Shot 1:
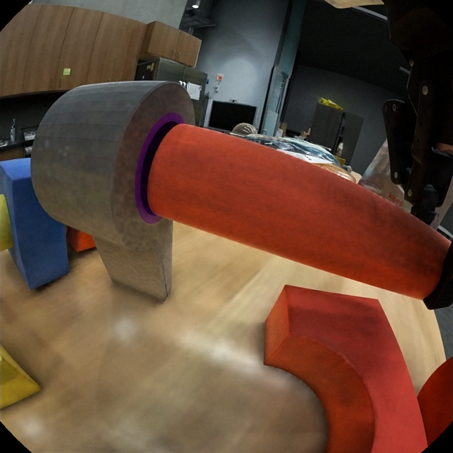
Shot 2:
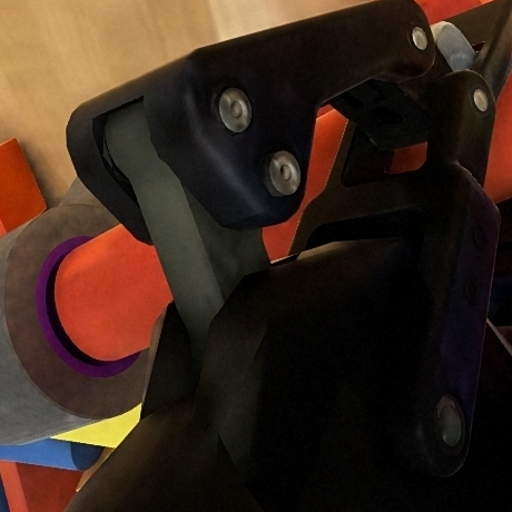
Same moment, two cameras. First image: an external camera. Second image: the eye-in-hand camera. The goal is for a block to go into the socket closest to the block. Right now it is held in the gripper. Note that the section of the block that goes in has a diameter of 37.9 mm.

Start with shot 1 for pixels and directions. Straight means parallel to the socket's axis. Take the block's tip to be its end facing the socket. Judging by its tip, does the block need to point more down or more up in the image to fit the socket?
down

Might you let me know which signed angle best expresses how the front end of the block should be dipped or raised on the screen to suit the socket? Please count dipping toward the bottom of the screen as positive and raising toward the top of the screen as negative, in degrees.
+4°
